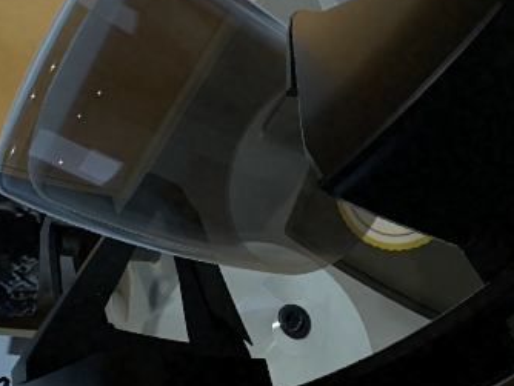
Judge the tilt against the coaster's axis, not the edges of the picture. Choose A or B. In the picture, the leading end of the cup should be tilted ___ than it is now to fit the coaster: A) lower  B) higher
B

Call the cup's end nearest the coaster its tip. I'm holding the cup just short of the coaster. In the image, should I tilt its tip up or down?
Up

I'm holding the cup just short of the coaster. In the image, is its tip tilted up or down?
Down

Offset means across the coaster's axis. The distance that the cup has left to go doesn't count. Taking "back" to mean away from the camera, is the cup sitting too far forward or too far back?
too far forward

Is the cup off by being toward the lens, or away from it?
Toward the lens, 4 mm.

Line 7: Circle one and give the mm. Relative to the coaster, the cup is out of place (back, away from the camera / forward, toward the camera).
Forward, toward the camera, 4 mm

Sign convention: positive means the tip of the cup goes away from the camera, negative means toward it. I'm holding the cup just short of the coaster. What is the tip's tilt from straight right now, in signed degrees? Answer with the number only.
-4.5

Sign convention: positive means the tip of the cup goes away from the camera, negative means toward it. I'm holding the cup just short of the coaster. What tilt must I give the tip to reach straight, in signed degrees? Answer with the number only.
4.5
